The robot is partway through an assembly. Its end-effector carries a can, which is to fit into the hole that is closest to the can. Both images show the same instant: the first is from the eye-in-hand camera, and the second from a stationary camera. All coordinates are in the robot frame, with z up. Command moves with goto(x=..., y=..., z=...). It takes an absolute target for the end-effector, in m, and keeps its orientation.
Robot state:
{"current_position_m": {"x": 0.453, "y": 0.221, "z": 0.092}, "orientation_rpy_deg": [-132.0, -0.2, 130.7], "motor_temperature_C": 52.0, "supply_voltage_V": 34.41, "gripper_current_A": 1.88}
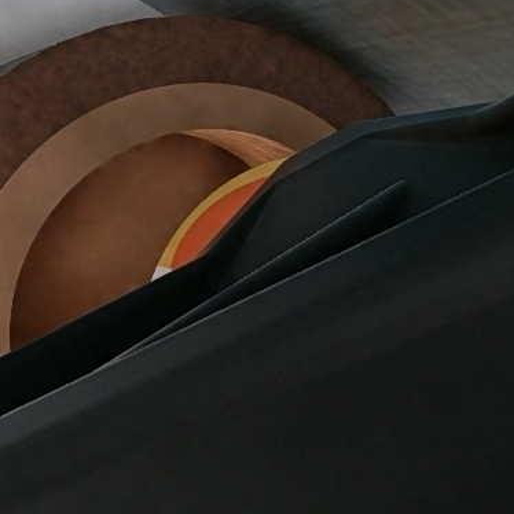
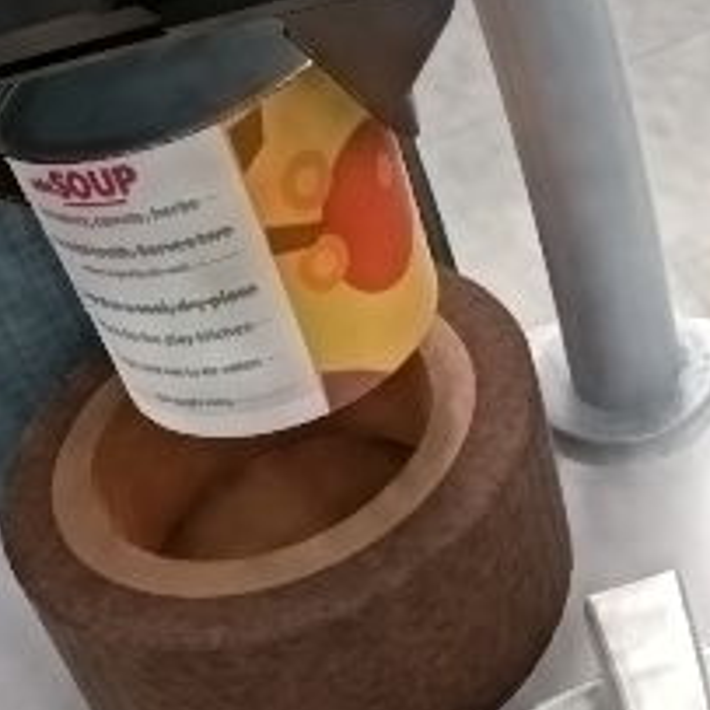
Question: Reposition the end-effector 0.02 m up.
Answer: goto(x=0.453, y=0.221, z=0.112)
